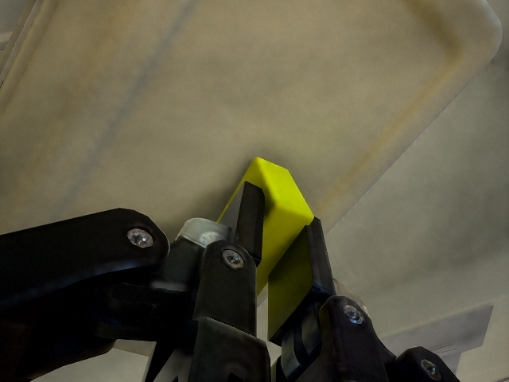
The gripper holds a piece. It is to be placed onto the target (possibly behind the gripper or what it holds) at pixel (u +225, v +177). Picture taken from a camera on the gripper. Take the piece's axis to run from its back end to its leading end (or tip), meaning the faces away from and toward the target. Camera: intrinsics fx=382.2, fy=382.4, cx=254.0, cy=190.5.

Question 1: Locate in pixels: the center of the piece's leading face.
(233, 225)
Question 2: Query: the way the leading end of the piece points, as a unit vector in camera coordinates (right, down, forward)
[-0.21, -0.54, 0.82]
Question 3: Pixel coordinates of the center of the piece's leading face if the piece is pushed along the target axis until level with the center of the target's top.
(231, 219)
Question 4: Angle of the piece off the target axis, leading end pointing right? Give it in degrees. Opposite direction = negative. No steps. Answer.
1
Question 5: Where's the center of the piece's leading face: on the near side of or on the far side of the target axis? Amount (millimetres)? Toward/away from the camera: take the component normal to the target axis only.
far side, 18.8 mm
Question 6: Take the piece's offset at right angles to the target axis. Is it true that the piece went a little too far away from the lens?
Yes
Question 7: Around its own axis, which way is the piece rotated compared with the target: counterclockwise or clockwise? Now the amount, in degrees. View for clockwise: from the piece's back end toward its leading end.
counterclockwise, 9 deg
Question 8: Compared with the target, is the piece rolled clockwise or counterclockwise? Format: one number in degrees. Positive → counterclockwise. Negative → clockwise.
9
